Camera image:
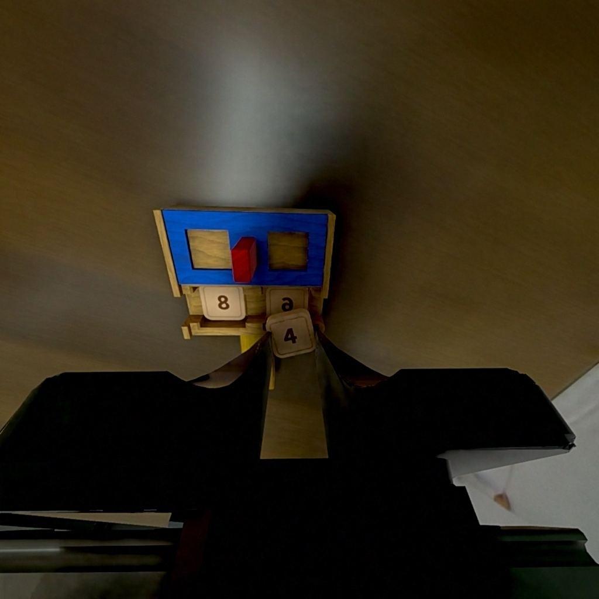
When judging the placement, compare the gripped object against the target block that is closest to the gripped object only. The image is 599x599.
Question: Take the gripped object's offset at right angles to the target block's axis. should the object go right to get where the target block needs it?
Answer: no
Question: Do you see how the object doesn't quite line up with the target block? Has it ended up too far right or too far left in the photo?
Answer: It's ended up too far right.
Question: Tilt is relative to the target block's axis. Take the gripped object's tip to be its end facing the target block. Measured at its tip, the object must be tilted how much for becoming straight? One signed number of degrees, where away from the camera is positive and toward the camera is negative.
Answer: -10°
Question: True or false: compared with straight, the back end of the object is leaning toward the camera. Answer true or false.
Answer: true
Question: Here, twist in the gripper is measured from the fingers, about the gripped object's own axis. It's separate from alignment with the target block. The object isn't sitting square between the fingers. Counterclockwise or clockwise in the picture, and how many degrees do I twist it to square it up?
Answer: Clockwise, 13°
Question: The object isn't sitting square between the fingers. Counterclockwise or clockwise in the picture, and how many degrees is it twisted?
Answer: Counterclockwise, 13°
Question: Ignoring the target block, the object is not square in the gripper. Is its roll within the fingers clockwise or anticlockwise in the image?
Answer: Anticlockwise
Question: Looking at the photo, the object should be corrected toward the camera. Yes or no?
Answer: Yes
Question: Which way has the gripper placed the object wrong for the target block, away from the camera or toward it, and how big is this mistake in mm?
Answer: Away from the camera, 14.0 mm.
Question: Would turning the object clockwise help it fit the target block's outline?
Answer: Yes.
